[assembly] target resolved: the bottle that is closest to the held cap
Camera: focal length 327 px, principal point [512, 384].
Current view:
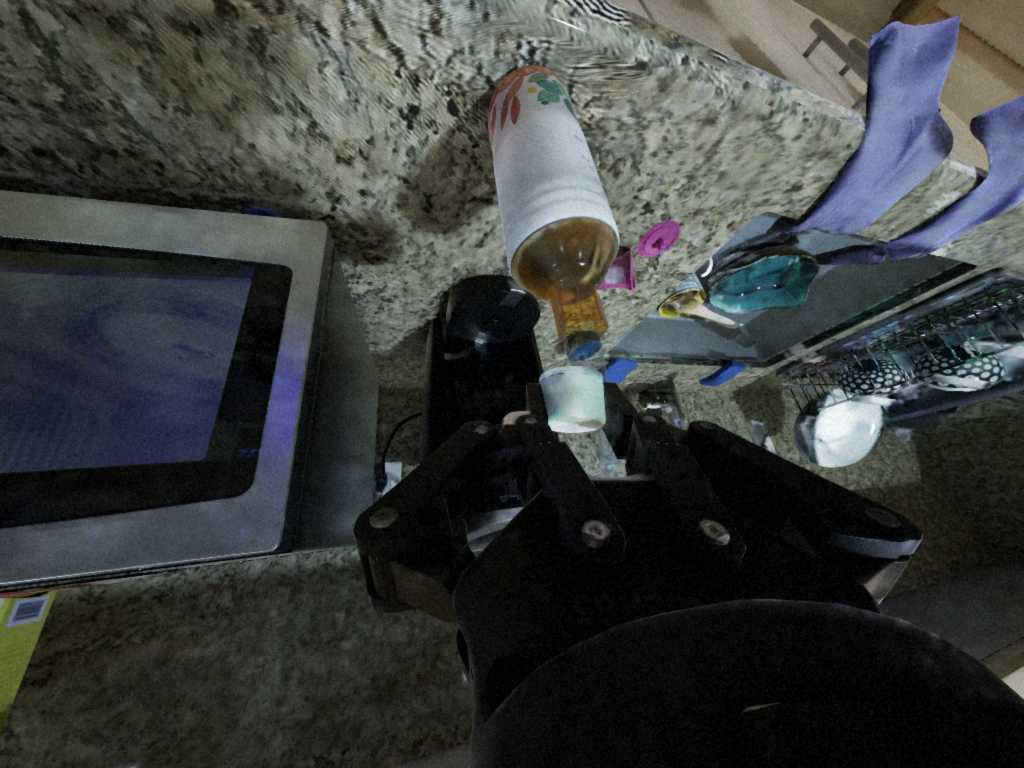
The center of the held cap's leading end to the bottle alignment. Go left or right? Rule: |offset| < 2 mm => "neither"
Right
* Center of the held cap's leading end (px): [570, 378]
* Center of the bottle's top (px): [583, 333]
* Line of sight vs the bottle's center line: 60°
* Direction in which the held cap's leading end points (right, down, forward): [0.05, -0.92, 0.38]
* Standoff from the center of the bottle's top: 24.2 mm
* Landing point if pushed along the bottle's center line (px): [561, 338]
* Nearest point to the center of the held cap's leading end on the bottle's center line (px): [593, 373]
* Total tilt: 10°
